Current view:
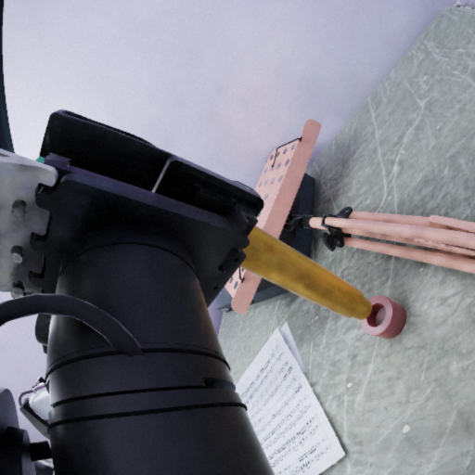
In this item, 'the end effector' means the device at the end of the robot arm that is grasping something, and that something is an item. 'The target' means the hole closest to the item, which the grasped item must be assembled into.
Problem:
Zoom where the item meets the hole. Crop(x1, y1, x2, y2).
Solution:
crop(280, 260, 410, 390)
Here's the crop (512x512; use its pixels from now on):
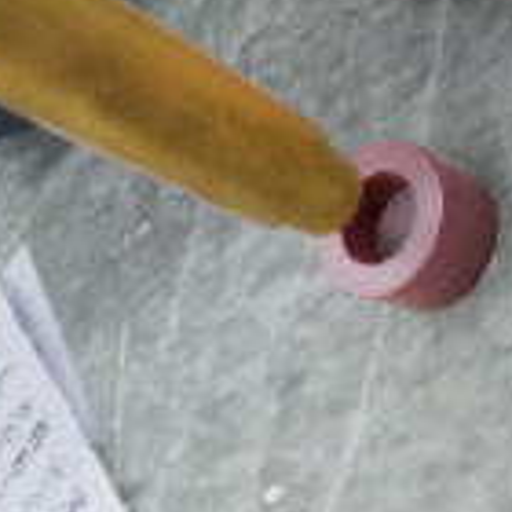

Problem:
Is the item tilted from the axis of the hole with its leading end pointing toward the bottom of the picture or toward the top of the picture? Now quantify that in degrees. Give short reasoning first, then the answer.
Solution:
Leading end at [329, 197]
50 mm back along its center line: [210, 132]
If it were straight, that would be at [201, 151]
The difference has a component of 21.0 px toward the top of the picture
At about 4.17 px/mm, that's 21.0 / 4.17 = 5.0 mm
Its rear end leans asin(5.0 / 50) = 6° that way, so its leading end points toward the bottom of the picture
So: 6° down
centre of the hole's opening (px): [377, 218]
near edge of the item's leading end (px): [359, 207]
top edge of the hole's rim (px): [393, 172]
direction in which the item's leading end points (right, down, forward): [0.85, 0.47, 0.23]
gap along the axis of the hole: 29.2 mm
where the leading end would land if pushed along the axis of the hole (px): [389, 218]
